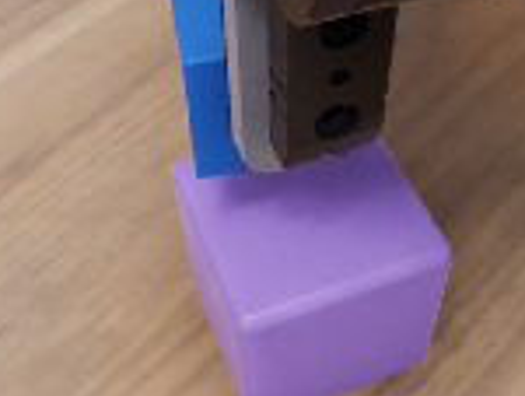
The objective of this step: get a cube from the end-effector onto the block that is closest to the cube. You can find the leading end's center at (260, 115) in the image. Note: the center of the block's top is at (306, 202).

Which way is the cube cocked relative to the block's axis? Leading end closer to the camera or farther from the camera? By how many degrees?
0°
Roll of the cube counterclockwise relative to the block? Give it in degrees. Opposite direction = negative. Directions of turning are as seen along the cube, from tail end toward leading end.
-10
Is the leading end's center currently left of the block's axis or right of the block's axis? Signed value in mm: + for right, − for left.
-7.7
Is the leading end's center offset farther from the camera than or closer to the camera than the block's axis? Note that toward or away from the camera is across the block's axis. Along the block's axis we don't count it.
Farther
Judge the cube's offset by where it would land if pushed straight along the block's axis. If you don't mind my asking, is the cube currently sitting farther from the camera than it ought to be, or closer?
farther
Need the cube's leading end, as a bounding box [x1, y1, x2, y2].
[180, 60, 348, 181]
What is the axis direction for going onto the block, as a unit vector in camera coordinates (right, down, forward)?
[-0.01, 0.55, 0.83]
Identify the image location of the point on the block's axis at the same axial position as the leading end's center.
(306, 137)
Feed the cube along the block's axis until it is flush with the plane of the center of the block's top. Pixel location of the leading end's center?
(264, 181)
